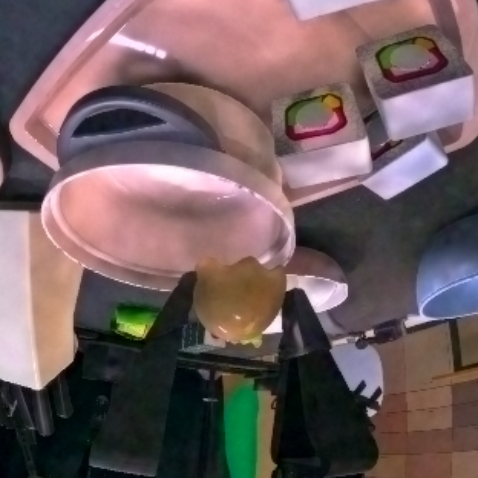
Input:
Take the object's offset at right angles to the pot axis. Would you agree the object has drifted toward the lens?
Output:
Yes
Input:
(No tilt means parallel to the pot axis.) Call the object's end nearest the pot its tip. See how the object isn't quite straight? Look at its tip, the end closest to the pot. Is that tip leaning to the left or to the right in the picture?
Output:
Right
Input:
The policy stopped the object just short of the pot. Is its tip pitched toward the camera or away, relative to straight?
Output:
Its tip is pitched toward the camera.
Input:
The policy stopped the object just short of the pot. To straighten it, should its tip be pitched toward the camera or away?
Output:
Its tip should be pitched away from the camera.
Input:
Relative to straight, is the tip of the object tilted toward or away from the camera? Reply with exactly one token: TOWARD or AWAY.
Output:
TOWARD
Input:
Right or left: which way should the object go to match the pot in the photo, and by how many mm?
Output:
Left, 34 mm
